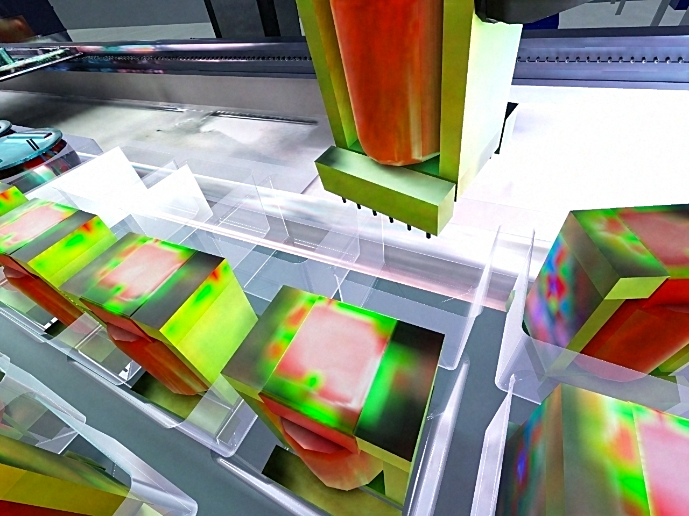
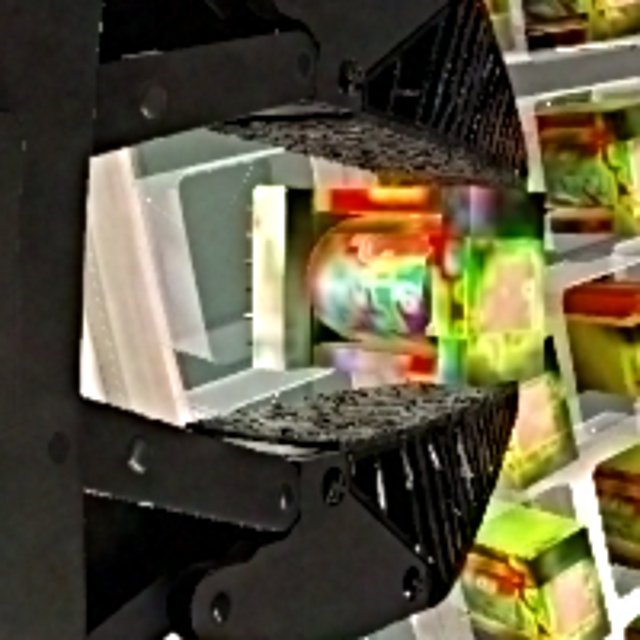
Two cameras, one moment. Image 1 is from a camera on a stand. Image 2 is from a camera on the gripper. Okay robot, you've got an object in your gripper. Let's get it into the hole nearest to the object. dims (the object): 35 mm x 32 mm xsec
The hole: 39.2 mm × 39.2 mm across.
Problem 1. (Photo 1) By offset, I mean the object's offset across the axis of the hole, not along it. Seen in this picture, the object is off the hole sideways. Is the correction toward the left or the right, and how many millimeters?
Toward the right, 2.3 mm
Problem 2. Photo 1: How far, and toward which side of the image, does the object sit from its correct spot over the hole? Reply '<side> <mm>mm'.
left 2.3mm
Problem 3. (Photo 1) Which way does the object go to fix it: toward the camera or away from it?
Toward the camera, 4.7 mm.
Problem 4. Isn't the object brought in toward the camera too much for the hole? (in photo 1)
No
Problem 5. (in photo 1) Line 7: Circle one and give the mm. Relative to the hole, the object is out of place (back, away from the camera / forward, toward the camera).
Back, away from the camera, 4.7 mm
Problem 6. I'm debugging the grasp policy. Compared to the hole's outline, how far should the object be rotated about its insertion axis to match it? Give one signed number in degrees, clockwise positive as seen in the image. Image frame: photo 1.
-14°
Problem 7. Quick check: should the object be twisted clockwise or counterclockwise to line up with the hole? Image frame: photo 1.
counterclockwise
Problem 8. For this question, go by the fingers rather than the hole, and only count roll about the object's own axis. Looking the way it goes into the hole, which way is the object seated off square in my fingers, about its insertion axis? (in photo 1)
Counterclockwise
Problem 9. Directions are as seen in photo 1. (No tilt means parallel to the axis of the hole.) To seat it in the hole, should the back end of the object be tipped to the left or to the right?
right
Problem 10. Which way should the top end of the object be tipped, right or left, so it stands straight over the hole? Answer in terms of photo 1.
It should be tipped right.
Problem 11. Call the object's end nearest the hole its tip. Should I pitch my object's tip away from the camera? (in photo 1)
No.
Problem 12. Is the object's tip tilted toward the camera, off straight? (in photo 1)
No.
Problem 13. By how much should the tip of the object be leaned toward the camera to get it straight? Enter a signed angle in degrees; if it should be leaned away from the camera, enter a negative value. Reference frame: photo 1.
9°
